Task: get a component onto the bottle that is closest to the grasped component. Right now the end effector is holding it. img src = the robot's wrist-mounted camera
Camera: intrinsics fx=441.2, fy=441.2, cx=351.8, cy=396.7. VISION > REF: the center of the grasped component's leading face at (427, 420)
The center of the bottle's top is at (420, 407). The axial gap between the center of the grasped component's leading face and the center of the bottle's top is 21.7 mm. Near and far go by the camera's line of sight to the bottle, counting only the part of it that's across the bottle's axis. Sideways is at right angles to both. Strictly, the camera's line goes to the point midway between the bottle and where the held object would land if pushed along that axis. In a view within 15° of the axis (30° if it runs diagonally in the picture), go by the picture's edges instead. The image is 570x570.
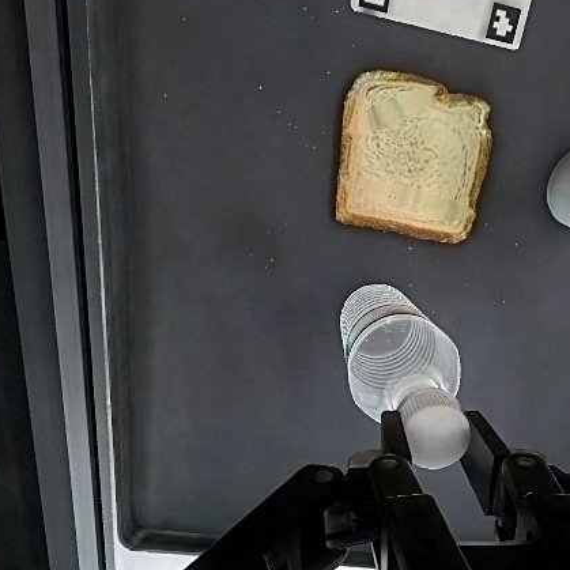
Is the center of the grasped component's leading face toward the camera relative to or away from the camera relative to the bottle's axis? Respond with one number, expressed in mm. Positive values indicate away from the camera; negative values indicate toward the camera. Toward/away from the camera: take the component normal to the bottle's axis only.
-4.6
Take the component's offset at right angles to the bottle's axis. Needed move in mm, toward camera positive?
-4.6 mm
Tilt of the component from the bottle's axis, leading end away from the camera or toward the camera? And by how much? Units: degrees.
Away, 1.2°
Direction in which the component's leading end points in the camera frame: [-0.03, -0.36, 0.93]
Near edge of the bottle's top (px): (410, 386)
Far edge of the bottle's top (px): (430, 428)
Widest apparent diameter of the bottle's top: 51 px
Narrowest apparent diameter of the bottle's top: 45 px
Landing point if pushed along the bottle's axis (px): (417, 399)
